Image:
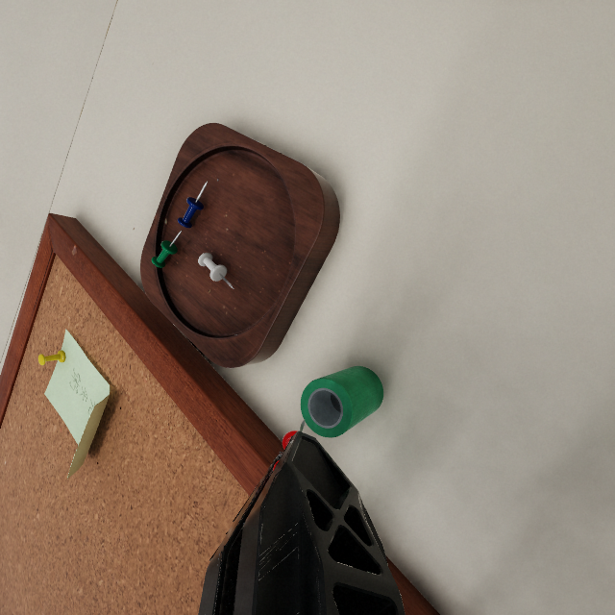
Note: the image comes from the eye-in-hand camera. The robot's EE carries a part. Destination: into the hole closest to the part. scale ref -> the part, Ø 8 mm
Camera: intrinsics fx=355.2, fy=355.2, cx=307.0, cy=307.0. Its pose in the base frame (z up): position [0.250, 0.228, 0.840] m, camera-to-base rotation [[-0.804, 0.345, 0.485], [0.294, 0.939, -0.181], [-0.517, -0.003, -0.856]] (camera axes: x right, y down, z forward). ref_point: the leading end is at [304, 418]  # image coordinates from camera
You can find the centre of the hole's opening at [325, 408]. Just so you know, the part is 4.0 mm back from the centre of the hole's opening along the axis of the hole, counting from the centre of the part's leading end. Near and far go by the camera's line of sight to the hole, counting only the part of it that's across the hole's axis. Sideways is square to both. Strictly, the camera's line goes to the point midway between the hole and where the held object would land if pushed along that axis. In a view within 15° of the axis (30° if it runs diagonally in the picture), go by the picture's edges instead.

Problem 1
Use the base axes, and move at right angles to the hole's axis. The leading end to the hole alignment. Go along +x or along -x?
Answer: -x
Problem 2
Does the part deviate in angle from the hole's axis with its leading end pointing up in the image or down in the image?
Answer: Up
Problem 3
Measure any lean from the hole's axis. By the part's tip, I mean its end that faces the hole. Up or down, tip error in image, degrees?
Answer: Up 24.4°
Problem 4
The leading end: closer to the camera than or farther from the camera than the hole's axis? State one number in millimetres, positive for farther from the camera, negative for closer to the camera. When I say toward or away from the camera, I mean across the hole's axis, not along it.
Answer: 5.9
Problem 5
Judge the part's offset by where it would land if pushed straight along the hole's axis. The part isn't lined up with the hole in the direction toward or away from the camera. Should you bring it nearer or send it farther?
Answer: Nearer
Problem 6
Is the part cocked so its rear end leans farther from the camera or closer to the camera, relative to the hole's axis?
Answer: Closer
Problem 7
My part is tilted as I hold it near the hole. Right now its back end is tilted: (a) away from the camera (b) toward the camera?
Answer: b
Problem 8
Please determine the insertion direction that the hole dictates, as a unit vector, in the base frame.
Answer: [0.00, 0.00, -1.00]
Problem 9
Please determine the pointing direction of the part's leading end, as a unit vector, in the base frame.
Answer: [0.20, -0.38, -0.90]
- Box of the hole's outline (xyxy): [310, 390, 340, 425]
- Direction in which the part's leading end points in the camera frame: [0.19, -0.29, 0.94]
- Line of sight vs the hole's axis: 32.0°
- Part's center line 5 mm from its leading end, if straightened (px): [295, 423]
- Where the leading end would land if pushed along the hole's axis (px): [311, 415]
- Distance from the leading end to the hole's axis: 5.9 mm
